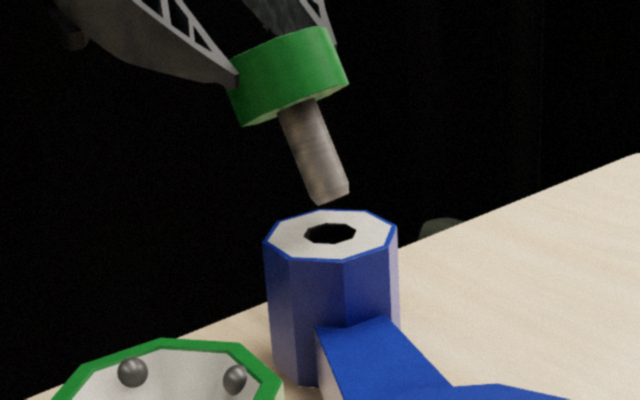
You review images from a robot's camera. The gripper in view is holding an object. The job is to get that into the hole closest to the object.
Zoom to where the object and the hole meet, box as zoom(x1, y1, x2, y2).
zoom(220, 20, 460, 260)
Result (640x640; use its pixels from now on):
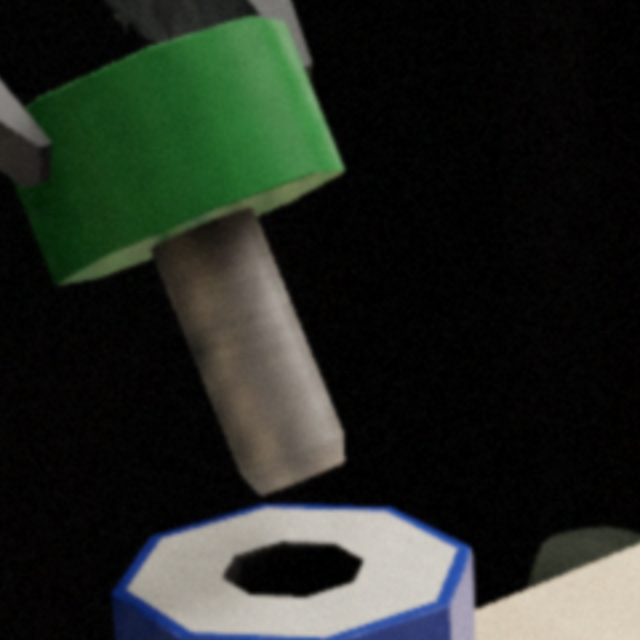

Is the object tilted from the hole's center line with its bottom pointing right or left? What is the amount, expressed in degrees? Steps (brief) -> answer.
Bottom at (302, 479)
30 mm back along its center line: (194, 210)
If it were straight, that would be at (284, 199)
The difference has a component of 92.7 px left
At about 9.85 px/mm, that's 92.7 / 9.85 = 9.4 mm
Its top leans asin(9.4 / 30) = 18° that way, so its bottom points right
Answer: 18 degrees right

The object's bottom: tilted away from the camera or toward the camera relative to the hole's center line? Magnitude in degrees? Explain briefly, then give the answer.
If it were straight, the object would be seen about 69° from end-on
It's seen about 88° from end-on
Its top leans 88 - 69 = 19° away from the camera, so its bottom points toward the camera
Answer: 19 degrees toward

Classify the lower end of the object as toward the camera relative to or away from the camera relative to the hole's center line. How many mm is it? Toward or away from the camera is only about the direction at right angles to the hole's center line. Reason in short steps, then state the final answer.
Bottom at (302, 479), hole at (293, 568)
Gap along the axis ≈ 10.8 mm
Pushed straight in, it lands at (308, 573)
Its miss has a component of 6.3 px toward the camera
Scale that way ≈ 3.78 px/mm
Offset = 6.3 / 3.78 = 1.7 mm
Answer: 1.7 mm toward

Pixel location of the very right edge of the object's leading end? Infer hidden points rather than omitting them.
(349, 460)

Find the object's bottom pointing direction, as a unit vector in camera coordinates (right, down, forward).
[0.37, 0.93, 0.03]

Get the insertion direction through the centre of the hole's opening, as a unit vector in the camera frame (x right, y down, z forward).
[0.06, 0.93, 0.37]
